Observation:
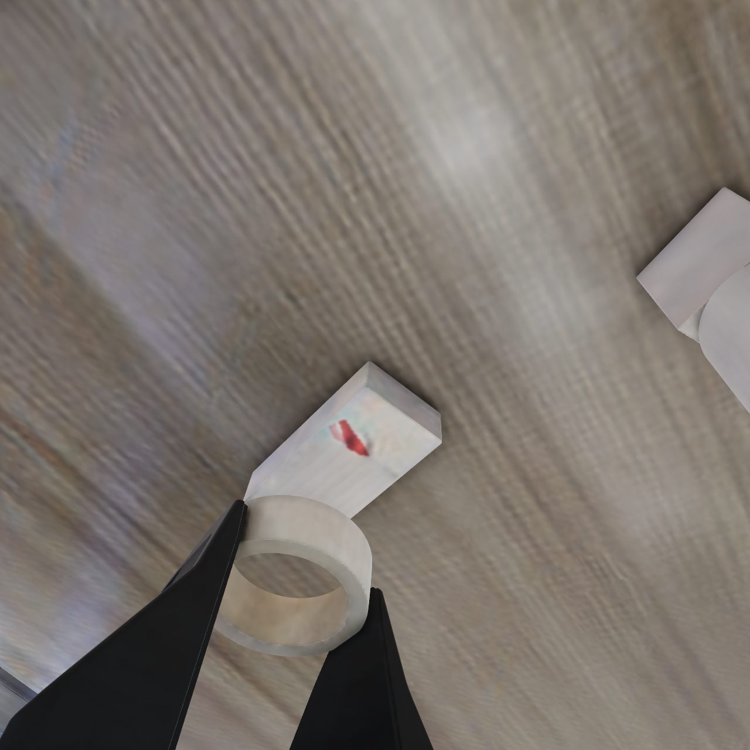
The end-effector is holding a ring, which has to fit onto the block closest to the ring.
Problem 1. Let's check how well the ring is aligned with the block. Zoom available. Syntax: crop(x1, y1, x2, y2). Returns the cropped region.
crop(140, 300, 510, 670)
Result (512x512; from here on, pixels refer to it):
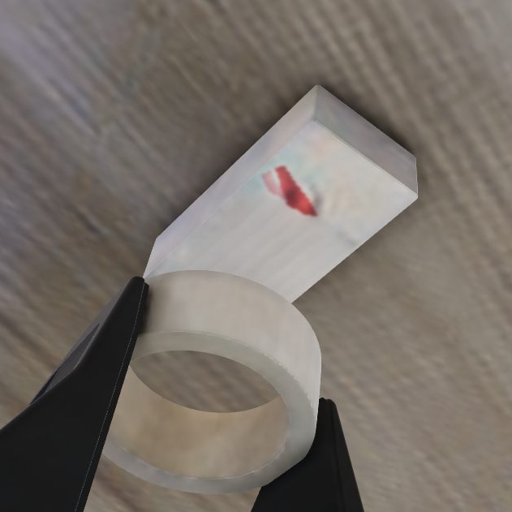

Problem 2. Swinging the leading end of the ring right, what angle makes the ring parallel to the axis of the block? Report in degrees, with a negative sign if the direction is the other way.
1

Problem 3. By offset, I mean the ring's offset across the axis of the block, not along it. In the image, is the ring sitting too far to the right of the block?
No

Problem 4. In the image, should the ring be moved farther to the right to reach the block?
Yes

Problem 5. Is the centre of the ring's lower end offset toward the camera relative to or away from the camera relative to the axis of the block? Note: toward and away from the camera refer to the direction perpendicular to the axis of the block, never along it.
Away
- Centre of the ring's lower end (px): (210, 353)
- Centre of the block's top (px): (273, 242)
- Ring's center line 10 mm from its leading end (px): (200, 395)
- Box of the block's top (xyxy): [138, 115, 420, 348]
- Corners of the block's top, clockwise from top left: (138, 281), (312, 115), (420, 199), (240, 348)
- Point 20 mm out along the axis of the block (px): (259, 307)
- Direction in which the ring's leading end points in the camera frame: [0.06, -0.51, 0.86]
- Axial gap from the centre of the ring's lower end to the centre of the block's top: 30.7 mm
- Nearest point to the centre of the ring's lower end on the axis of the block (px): (251, 348)
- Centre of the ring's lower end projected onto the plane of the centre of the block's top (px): (237, 246)
